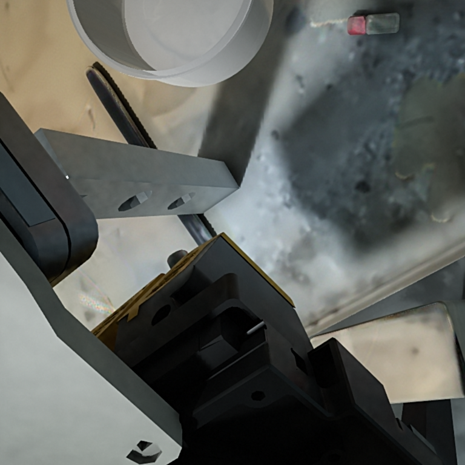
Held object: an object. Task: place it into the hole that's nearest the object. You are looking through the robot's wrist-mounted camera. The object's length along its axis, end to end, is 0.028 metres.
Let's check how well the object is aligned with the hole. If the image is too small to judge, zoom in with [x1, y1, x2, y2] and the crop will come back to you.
[70, 150, 200, 280]
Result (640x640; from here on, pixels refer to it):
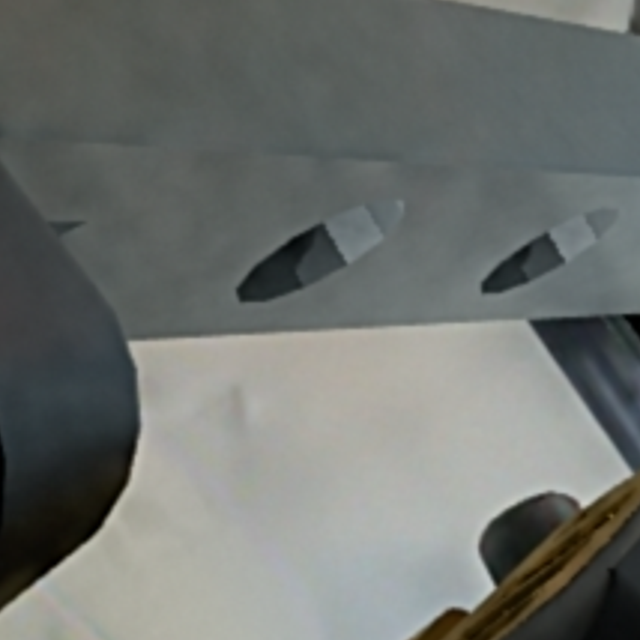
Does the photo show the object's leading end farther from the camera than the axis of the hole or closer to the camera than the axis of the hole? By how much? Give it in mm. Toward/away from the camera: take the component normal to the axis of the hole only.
Closer, 1 mm
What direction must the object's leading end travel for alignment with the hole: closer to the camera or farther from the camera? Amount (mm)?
Farther, 1 mm
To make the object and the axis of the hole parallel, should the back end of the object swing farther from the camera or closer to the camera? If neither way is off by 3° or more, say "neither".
Farther
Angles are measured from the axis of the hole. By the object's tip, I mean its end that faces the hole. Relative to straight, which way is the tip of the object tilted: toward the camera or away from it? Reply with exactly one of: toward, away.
away
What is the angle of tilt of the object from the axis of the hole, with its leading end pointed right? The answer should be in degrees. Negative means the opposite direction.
2
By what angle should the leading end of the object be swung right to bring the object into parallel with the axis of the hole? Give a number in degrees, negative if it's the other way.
-2
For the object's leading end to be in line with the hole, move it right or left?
Left
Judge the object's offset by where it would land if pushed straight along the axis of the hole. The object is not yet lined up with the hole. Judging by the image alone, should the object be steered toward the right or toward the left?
Toward the left
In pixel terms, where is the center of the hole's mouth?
[321, 251]
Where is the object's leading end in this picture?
[522, 517]
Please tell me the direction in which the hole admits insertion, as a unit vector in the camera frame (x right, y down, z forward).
[-0.51, -0.85, 0.13]
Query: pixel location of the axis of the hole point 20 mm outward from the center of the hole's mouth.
[453, 480]
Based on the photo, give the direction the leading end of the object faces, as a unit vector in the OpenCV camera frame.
[-0.48, -0.82, 0.33]
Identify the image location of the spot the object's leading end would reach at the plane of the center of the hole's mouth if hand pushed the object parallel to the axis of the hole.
[355, 230]
